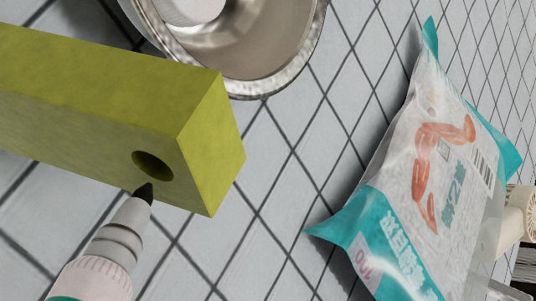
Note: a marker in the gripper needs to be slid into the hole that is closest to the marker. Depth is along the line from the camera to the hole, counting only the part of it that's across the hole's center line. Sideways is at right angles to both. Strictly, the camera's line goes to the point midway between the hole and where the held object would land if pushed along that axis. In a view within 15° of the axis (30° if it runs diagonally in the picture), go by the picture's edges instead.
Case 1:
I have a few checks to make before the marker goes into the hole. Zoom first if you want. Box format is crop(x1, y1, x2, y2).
crop(40, 120, 220, 300)
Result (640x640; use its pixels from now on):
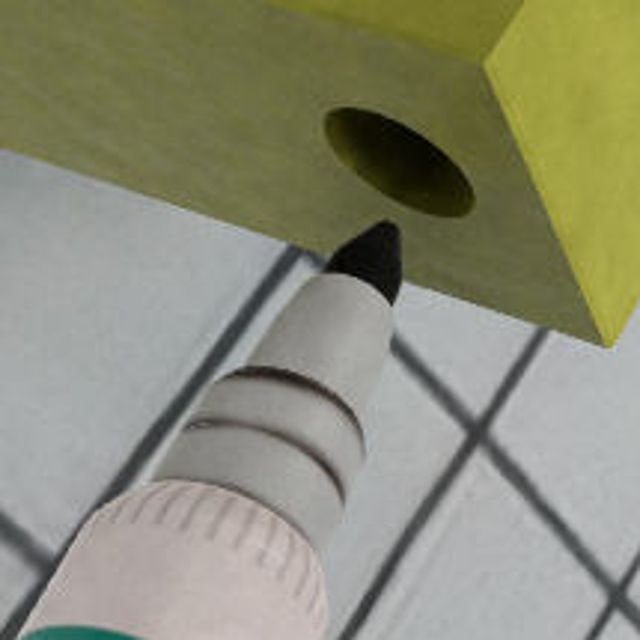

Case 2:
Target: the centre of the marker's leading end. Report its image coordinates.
[389, 227]

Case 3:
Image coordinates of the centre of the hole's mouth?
[399, 164]

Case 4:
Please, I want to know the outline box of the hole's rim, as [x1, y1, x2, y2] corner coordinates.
[323, 107, 475, 217]

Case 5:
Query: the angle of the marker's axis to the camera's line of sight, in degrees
51

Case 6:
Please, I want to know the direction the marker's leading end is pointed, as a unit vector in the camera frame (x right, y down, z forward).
[0.22, -0.65, 0.72]

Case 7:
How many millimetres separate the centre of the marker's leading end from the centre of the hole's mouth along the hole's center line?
4 mm

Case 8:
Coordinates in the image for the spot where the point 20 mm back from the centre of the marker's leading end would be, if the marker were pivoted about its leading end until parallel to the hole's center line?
[237, 459]

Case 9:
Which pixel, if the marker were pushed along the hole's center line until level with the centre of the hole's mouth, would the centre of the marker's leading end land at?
[417, 185]

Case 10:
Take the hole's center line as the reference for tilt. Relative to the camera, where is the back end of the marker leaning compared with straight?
Toward the camera

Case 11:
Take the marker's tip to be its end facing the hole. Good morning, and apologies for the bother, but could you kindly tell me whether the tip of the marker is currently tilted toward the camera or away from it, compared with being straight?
Away

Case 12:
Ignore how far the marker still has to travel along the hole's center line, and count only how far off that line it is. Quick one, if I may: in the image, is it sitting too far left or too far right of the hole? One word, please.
right

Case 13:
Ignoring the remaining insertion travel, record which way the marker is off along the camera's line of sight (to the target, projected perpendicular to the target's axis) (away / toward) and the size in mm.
Away, 2 mm

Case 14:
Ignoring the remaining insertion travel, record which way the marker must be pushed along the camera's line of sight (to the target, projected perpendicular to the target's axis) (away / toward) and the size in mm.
Toward, 2 mm

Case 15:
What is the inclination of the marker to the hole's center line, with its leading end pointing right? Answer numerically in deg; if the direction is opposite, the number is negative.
-4

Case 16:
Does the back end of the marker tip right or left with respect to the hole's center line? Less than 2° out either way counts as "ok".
right

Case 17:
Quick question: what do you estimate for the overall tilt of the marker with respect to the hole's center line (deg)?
18
